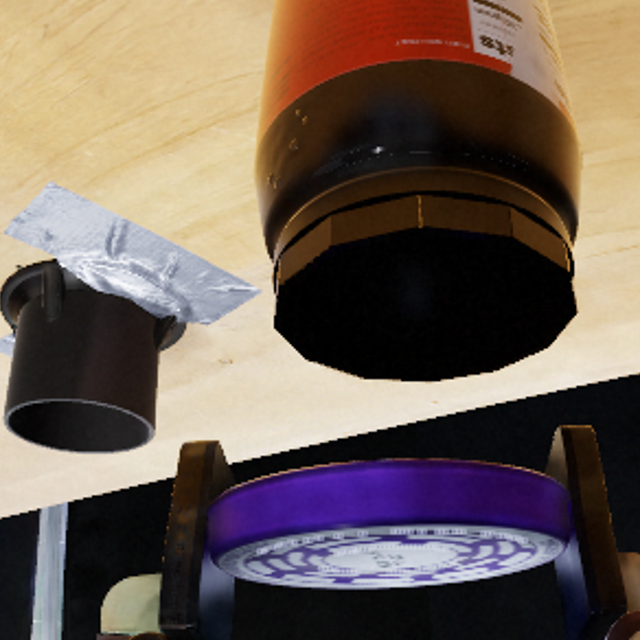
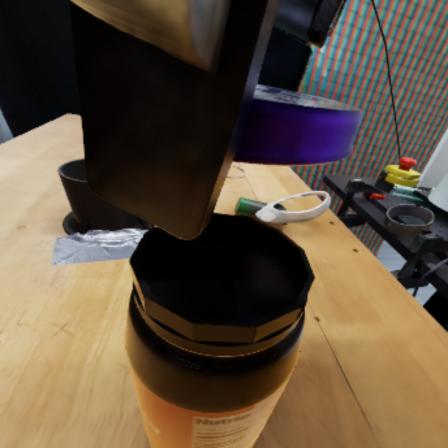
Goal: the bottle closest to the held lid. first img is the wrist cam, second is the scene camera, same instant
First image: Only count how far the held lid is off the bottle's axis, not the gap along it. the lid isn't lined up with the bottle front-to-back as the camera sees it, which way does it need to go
forward, toward the camera

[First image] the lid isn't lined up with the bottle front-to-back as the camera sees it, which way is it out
back, away from the camera

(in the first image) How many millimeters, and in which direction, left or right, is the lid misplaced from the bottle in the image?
9 mm, left

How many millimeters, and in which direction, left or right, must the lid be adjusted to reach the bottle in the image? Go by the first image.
9 mm, right
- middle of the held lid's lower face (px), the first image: (388, 513)
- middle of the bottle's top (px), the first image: (426, 319)
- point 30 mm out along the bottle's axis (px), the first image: (434, 465)
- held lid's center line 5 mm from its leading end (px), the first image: (390, 540)
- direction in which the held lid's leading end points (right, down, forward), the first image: [-0.06, -0.95, 0.30]
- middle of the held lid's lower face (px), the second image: (229, 125)
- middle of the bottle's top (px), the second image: (227, 254)
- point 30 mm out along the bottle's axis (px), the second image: (239, 163)
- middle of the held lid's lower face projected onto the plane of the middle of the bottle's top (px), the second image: (218, 236)
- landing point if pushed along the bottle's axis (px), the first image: (383, 336)
